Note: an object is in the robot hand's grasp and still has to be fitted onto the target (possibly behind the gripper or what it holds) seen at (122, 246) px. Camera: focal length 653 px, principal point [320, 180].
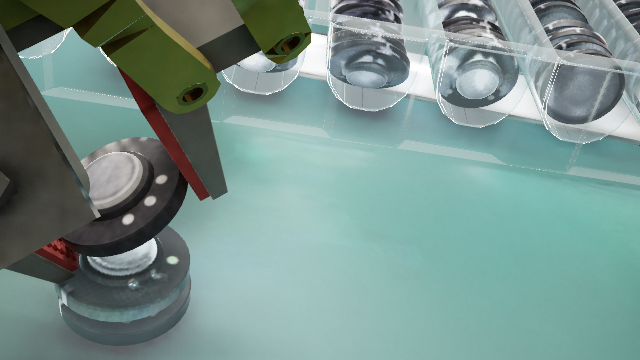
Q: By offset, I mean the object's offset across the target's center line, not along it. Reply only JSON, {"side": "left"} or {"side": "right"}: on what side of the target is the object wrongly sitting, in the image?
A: {"side": "right"}

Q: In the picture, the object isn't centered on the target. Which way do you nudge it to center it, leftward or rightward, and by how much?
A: Leftward, 1.1 mm

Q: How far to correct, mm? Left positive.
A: 1.1 mm

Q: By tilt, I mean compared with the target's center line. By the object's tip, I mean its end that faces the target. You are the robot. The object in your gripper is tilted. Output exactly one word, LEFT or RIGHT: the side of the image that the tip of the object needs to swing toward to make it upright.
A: LEFT

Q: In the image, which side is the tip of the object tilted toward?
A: Right

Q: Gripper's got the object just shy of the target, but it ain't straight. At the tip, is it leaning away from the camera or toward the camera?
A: Away

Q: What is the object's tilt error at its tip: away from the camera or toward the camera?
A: The tip is off by 6.3° away from the camera.

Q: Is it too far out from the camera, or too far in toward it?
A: Too far out from the camera, 5.1 mm.

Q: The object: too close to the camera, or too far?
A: Too far
